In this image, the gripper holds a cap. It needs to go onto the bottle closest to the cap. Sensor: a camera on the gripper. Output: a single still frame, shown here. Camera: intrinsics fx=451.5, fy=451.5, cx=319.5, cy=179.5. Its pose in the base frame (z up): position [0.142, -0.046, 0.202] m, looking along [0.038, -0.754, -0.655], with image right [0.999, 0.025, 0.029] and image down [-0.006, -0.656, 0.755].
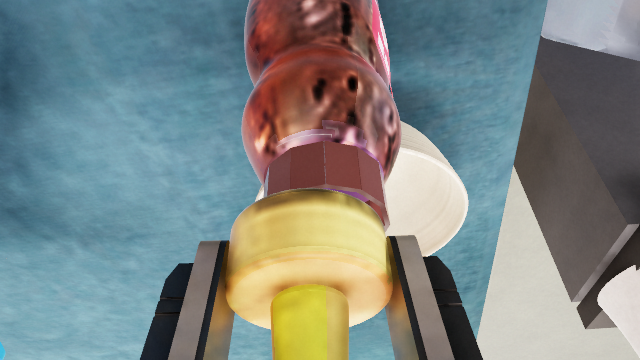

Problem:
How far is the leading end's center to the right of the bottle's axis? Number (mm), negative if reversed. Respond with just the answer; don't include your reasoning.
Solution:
-4.9
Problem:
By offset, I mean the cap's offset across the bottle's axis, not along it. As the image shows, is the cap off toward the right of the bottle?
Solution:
No
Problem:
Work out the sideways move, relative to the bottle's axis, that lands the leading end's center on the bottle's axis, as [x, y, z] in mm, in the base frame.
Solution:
[4.9, 0.1, 0.0]
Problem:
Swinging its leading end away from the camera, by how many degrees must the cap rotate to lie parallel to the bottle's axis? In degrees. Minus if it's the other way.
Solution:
-1
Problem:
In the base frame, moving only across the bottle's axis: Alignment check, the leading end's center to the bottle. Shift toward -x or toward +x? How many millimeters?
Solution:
+x, 4.9 mm
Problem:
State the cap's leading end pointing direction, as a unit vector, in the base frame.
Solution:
[-0.01, -0.02, -1.00]
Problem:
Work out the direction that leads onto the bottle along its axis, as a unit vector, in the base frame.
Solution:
[0.00, 0.00, -1.00]
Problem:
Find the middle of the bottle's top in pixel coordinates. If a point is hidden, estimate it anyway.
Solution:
(325, 226)
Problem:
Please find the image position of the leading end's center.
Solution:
(308, 234)
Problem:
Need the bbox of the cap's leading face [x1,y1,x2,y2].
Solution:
[231, 185, 383, 273]
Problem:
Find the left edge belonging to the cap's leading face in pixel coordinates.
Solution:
(232, 237)
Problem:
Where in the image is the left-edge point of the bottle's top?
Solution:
(261, 228)
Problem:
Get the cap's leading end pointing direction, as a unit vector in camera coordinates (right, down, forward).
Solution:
[-0.04, -0.74, 0.67]
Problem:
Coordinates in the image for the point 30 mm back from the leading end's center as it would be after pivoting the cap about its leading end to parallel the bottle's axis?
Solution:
(309, 345)
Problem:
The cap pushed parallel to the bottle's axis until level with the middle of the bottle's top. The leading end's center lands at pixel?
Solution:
(307, 226)
